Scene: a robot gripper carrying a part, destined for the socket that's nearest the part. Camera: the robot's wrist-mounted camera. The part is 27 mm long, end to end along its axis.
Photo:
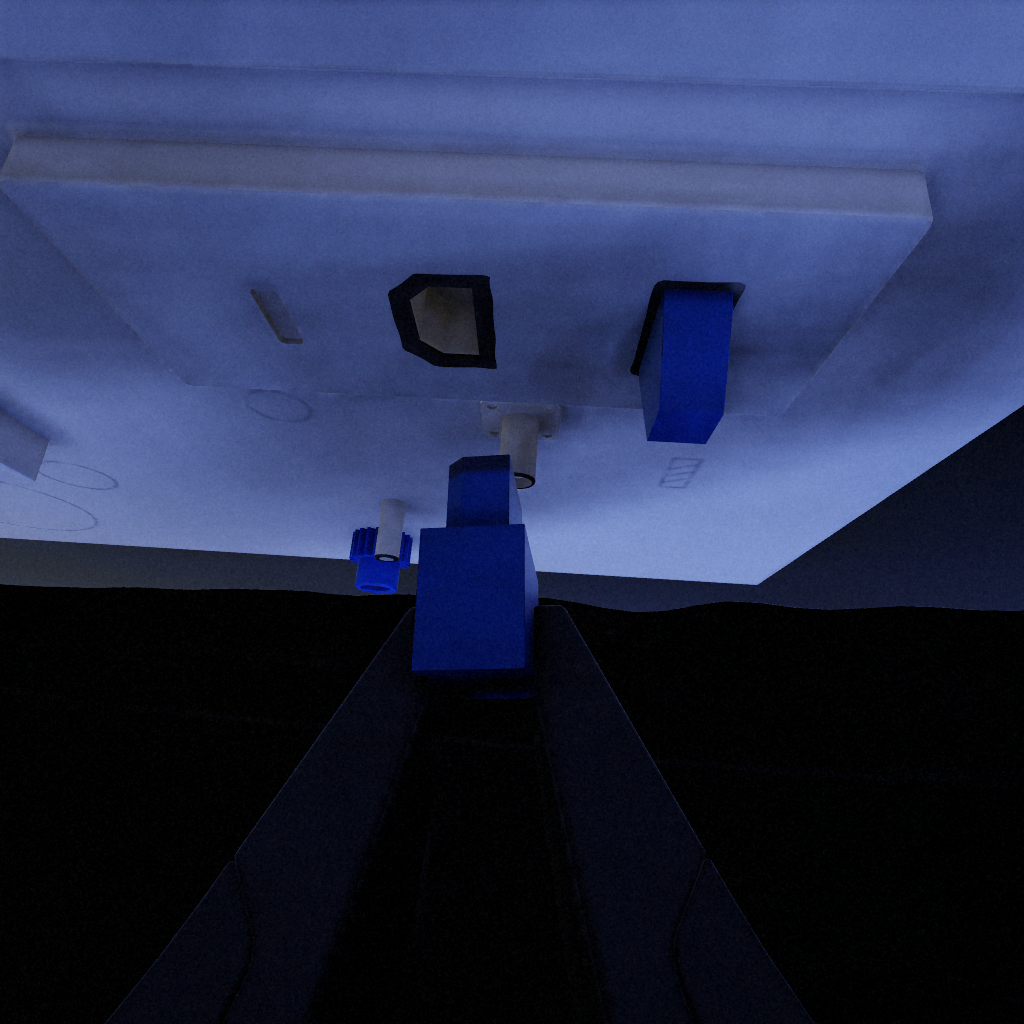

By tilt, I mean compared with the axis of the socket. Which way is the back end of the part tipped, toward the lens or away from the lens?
Toward the lens

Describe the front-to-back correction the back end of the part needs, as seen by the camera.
Leaning away from the camera

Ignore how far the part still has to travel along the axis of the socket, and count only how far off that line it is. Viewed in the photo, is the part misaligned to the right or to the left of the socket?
Right

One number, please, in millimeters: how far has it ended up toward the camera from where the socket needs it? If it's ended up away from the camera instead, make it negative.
+6 mm

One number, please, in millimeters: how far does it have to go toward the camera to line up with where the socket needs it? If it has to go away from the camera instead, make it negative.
-6 mm

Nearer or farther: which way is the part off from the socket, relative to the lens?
Nearer

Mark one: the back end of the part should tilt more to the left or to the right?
left

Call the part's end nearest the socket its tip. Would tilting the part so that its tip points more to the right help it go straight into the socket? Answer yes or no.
yes

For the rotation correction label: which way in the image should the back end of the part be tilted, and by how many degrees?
Left, 3°
